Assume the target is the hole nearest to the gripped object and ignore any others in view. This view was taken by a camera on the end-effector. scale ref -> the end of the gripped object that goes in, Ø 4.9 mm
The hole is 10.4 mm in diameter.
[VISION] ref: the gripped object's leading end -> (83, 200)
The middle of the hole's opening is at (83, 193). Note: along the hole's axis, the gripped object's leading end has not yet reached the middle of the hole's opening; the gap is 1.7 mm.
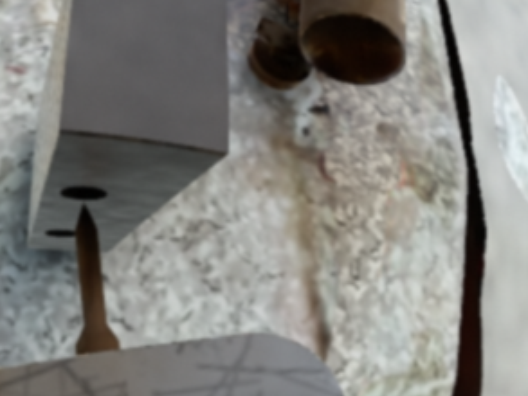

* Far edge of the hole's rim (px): (83, 200)
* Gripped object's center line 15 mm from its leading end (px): (89, 265)
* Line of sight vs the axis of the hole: 72.8°
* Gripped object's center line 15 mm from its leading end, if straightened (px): (79, 266)
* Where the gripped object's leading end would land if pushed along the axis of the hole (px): (83, 193)

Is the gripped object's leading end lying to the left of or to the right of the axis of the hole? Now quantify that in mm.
0.0 mm

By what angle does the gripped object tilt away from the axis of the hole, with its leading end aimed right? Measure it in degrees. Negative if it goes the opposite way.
-8.0

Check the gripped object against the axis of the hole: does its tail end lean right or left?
Right

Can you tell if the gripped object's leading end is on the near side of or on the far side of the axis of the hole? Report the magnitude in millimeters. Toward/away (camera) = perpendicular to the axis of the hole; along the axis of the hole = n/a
0.2 mm to the near side
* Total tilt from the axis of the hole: 8.0°
